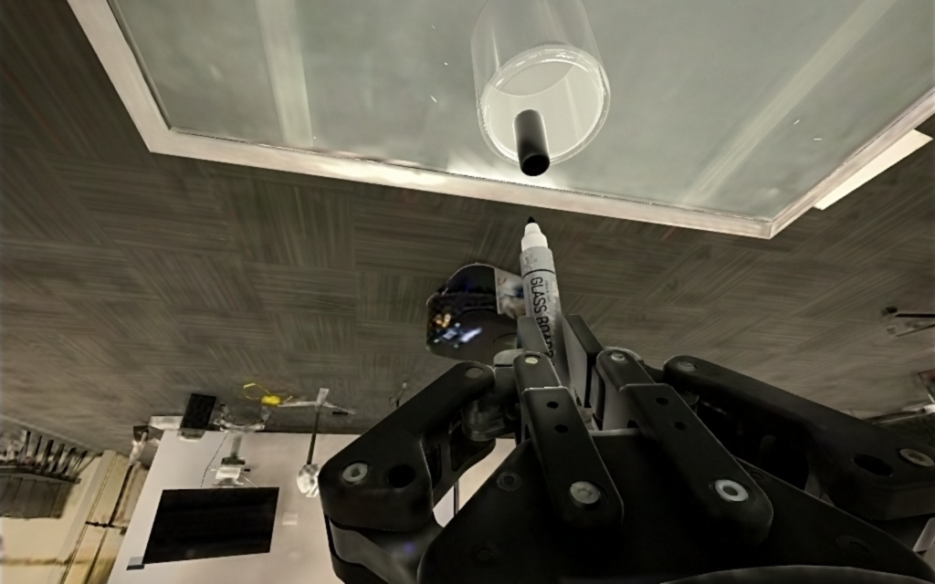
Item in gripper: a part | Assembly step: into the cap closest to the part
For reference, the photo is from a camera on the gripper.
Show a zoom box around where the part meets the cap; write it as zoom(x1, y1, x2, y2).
zoom(450, 120, 610, 280)
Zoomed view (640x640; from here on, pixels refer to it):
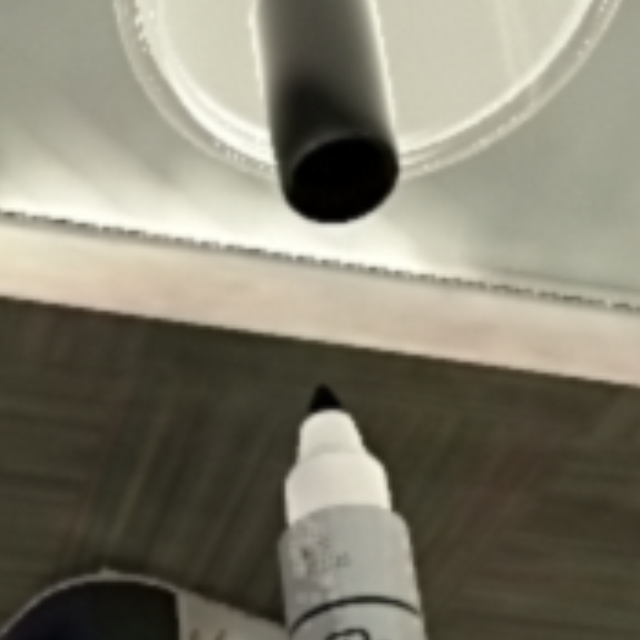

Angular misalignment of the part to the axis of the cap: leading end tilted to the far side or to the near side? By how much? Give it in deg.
near side, 2.8 degrees

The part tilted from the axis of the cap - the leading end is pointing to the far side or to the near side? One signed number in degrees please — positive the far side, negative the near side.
-2.8

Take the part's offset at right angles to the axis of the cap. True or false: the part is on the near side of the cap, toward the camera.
False

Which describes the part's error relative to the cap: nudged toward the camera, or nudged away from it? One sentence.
It's nudged away from the camera.
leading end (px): [321, 387]
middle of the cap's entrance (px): [340, 179]
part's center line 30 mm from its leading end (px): [348, 581]
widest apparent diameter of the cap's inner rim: 102 px
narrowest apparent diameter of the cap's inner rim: 77 px
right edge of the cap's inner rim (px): [390, 168]
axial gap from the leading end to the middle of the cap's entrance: 30.1 mm
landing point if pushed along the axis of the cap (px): [298, 227]
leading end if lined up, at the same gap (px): [368, 341]
